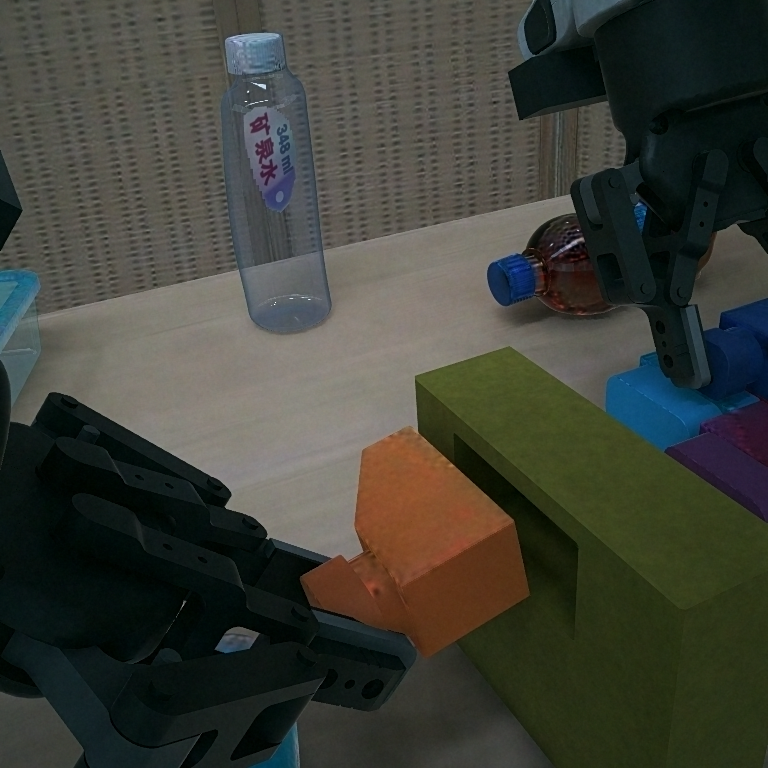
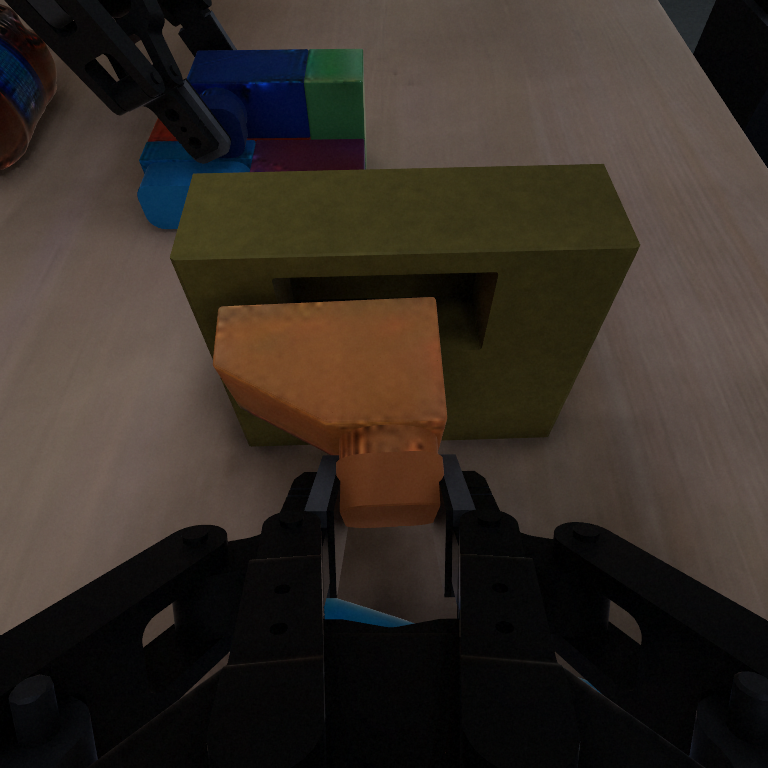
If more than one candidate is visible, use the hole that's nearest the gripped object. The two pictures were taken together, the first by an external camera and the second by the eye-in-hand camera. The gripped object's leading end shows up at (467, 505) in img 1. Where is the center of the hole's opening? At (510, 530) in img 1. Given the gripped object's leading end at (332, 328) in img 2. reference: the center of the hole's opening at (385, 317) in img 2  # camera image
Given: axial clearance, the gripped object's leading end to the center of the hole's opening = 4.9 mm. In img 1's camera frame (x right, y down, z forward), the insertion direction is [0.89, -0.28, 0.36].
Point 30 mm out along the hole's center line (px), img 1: (422, 565)
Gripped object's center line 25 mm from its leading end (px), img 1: (399, 543)
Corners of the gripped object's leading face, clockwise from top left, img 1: (409, 423), (515, 519), (531, 596), (429, 493)
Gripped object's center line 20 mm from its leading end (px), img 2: (332, 388)
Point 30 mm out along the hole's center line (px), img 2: (389, 397)
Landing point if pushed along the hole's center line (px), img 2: (332, 316)
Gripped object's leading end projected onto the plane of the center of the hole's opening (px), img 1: (480, 500)
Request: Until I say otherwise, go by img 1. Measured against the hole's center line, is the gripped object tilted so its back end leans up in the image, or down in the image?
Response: Down
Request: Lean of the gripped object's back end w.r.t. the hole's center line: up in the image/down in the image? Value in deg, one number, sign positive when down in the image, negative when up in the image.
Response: 8
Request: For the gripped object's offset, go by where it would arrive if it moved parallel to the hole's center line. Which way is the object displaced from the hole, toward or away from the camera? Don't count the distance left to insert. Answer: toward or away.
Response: away
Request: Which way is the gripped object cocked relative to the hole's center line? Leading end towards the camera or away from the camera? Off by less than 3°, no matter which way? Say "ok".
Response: Towards
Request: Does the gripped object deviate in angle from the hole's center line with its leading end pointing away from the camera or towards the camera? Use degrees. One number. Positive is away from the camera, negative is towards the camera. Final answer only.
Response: -6
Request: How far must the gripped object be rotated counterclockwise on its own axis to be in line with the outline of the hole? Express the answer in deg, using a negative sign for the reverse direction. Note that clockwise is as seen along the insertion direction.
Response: 0
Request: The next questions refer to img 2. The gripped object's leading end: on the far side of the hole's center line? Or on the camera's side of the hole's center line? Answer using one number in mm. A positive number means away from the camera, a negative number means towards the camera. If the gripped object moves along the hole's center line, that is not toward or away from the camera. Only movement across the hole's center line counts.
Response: -0.2
